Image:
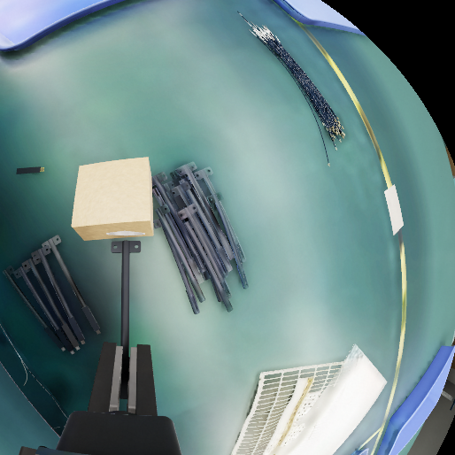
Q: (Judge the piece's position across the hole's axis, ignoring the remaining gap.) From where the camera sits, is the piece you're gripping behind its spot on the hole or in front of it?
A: Behind
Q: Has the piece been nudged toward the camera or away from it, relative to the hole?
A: Away from it
